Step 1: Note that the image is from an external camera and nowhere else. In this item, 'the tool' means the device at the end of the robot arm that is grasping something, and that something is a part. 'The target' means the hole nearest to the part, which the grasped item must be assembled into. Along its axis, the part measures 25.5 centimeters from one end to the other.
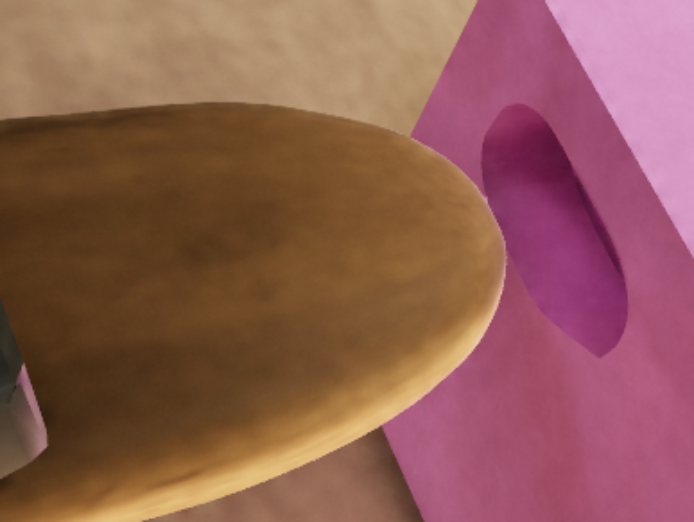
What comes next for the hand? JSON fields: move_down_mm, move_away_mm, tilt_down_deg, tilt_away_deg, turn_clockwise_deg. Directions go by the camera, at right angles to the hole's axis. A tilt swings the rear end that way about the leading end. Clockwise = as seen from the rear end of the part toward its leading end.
{"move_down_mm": 1.6, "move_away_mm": 3.1, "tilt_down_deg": -1, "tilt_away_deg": 0, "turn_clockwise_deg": 0}
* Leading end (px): (490, 230)
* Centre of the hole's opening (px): (550, 232)
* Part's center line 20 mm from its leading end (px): (303, 270)
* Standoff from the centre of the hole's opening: 9.1 mm
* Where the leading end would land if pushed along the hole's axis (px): (561, 215)
